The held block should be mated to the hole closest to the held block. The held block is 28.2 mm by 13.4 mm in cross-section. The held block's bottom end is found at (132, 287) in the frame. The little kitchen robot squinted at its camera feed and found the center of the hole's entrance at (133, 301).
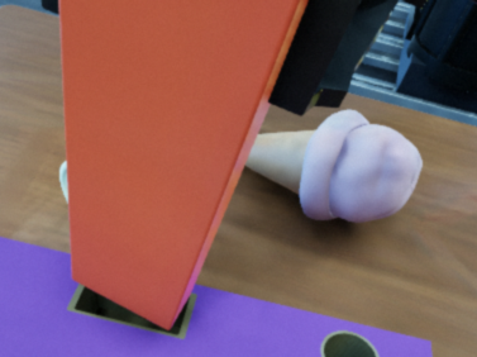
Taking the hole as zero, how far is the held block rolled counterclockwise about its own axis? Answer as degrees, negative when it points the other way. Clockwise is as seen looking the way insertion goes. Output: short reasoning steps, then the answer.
Across its lower end, its midline runs from (84, 262) to (180, 312)
Matched to the hole, that would run from (80, 269) to (183, 305)
So it's rolled about 11° clockwise
So: -11

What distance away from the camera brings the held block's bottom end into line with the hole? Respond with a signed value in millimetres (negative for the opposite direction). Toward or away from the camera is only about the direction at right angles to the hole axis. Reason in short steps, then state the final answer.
Lower end at (132, 287), hole at (133, 301)
Gap along the axis ≈ 5.4 mm
Pushed straight in, it lands at (132, 300)
Its miss has a component of 1.2 px away from the camera
Scale that way ≈ 2.92 px/mm
Offset = 1.2 / 2.92 = 0.4 mm
So: -0.4

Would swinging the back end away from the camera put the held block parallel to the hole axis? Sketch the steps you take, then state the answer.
If it were straight, the held block would be seen about 40° from end-on
It's seen about 36° from end-on
Its back end leans 40 - 36 = 4° toward the camera, so its lower end points away from the camera
So: Yes

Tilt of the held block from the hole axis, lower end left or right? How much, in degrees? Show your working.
Lower end at (132, 287)
50 mm back along its center line: (168, 91)
If it were straight, that would be at (122, 69)
The difference has a component of 44.4 px right
At about 6.7 px/mm, that's 44.4 / 6.7 = 6.6 mm
Its back end leans asin(6.6 / 50) = 8° that way, so its lower end points left
So: Left, 8°

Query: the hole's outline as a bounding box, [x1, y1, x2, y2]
[73, 270, 190, 335]

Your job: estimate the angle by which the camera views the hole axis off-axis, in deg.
38°

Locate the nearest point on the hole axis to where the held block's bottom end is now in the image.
(133, 288)
